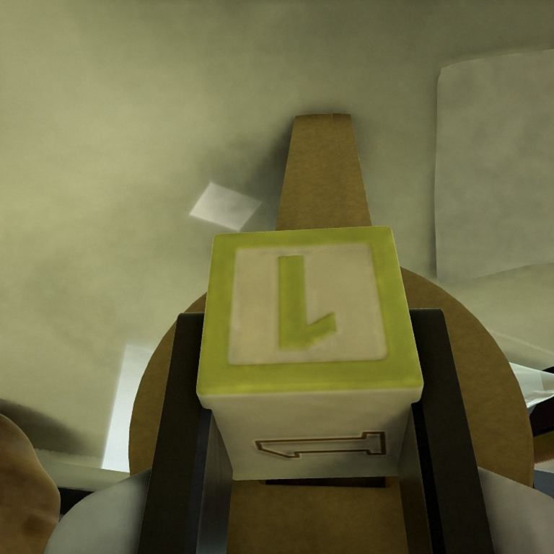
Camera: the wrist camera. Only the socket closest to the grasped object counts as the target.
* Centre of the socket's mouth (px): (324, 417)
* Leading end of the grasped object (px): (312, 399)
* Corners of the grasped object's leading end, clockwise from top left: (238, 337), (381, 331), (405, 478), (230, 482)
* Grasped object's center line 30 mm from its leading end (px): (308, 296)
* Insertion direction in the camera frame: [0.07, 0.52, 0.85]
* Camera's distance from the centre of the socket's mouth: 14.0 cm
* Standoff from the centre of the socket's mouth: 34.9 mm
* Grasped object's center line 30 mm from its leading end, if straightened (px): (309, 330)
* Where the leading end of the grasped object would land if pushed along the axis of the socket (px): (315, 446)
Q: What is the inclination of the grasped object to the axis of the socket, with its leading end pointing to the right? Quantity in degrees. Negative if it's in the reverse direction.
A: 0
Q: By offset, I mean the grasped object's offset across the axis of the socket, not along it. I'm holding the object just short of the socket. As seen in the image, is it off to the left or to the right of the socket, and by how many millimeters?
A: To the left, 2.5 mm
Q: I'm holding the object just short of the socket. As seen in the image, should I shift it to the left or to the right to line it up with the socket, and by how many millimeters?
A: To the right, 2.5 mm
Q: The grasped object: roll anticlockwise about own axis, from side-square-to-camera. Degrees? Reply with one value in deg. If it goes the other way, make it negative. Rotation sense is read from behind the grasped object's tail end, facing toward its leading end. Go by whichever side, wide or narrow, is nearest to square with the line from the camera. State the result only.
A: 1
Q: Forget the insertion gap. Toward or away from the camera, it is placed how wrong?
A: Too much toward the camera
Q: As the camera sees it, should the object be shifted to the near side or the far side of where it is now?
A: the far side
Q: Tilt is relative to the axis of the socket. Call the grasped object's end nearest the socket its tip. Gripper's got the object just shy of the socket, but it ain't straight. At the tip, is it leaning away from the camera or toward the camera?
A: Toward
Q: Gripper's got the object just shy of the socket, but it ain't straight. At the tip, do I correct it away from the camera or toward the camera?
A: Away
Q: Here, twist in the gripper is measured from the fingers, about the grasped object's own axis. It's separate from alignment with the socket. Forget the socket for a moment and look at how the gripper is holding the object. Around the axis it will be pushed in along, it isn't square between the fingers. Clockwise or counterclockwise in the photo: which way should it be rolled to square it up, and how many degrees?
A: clockwise, 2 degrees
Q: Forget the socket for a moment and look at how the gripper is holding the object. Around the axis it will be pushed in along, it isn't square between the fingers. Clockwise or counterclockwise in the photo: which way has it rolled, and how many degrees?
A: counterclockwise, 2 degrees
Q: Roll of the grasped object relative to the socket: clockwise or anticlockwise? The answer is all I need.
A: Anticlockwise
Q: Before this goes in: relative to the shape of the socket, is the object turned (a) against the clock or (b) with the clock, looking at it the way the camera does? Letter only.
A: a
